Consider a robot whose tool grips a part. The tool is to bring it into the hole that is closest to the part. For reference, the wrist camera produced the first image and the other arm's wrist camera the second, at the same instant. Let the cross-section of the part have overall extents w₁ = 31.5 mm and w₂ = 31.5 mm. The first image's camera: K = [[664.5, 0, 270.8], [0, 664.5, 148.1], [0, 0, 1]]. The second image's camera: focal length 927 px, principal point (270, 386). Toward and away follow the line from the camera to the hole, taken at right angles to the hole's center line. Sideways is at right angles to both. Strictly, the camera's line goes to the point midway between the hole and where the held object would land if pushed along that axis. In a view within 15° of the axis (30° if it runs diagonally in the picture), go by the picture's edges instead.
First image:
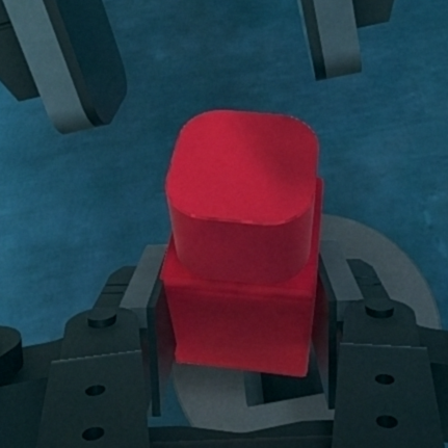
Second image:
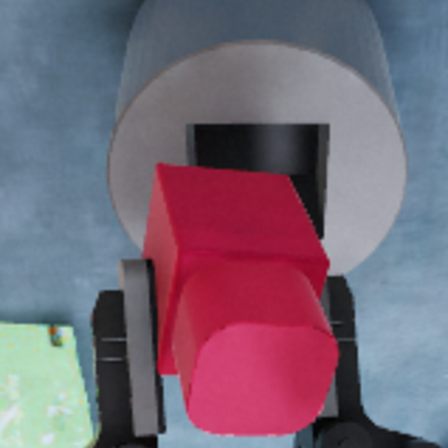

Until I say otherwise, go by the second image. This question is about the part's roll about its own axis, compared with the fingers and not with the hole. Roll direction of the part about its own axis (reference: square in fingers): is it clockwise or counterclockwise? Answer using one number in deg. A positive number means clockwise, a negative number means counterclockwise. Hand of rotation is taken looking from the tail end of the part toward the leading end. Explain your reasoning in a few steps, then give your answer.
Across its leading end, its midline runs from (146, 223) to (276, 234)
Square in the fingers, that would run from (146, 232) to (277, 225)
So it's rolled about 9° clockwise
So: 9

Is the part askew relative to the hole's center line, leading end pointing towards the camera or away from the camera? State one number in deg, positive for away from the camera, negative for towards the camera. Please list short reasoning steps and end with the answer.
Leading end at (212, 228)
50 mm back along its center line: (254, 358)
If it were straight, that would be at (207, 379)
The difference has a component of 17.8 px towards the camera
At about 3.58 px/mm, that's 17.8 / 3.58 = 5.0 mm
Its tail end leans asin(5.0 / 50) = 6° that way, so its leading end points away from the camera
So: 6

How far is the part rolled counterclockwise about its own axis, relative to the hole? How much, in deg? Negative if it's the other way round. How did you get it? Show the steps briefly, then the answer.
Across its leading end, its midline runs from (146, 223) to (276, 234)
Matched to the hole, that would run from (146, 236) to (277, 221)
So it's rolled about 13° clockwise
So: -13

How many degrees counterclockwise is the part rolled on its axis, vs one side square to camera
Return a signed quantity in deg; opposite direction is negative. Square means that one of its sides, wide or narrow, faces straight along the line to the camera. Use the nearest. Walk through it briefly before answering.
Across its leading end, its midline runs from (146, 223) to (276, 234)
Square to the camera, that would run from (149, 249) to (275, 208)
So it's rolled about 26° clockwise
So: -26

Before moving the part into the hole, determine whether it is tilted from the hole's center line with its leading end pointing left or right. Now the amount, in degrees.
11° left

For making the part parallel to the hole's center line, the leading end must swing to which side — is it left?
No
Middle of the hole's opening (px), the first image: (301, 331)
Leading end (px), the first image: (249, 311)
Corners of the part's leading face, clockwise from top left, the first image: (199, 253), (314, 264), (306, 377), (175, 363)
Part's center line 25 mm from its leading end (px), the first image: (247, 257)
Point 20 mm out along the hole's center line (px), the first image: (290, 303)
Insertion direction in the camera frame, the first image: [0.17, 0.57, 0.80]
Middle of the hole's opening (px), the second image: (257, 185)
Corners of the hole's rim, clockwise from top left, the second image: (184, 123), (330, 122), (323, 240), (192, 241)
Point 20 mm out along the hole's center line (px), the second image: (259, 233)
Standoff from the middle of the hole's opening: 18.7 mm
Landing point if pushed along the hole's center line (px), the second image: (214, 183)
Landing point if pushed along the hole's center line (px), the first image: (262, 337)
